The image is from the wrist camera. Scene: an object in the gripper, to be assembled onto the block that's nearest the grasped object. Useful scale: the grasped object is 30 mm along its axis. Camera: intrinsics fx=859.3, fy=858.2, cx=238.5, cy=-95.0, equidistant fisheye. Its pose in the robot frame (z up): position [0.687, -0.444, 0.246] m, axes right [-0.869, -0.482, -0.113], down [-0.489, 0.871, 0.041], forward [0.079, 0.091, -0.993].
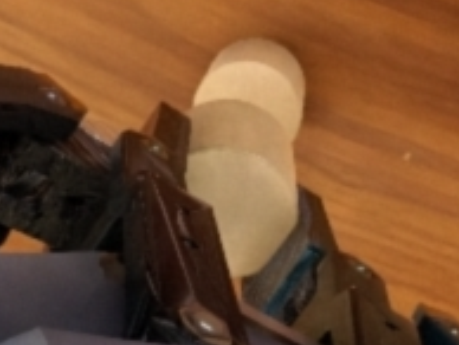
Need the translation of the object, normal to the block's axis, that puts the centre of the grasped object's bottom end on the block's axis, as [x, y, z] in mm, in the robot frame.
[-0.3, -0.2, 0.0]
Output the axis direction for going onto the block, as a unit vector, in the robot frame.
[0.00, 0.00, -1.00]
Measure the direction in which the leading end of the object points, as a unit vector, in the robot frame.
[0.10, 0.00, -0.99]
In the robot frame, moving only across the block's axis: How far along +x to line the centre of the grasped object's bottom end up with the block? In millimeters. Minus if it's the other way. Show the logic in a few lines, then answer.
Move right ≈ 0.3 mm, along [-0.99, -0.16, 0.00]
Move to the far side ≈ -0.2 mm, along [-0.16, 0.99, 0.00]
x: 0.3 × -0.99 + -0.2 × -0.16 = -0.3 mm
Answer: -0.3
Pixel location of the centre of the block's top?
[246, 113]
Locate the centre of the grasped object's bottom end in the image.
[228, 158]
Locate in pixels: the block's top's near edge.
[265, 63]
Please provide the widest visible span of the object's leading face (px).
130
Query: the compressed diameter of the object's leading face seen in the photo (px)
116
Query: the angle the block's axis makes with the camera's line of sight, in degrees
17
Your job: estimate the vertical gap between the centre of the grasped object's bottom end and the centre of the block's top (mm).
35.6
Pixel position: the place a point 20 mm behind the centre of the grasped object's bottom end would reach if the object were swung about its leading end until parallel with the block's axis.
[215, 190]
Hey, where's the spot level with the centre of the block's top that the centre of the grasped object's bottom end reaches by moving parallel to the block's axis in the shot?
[245, 113]
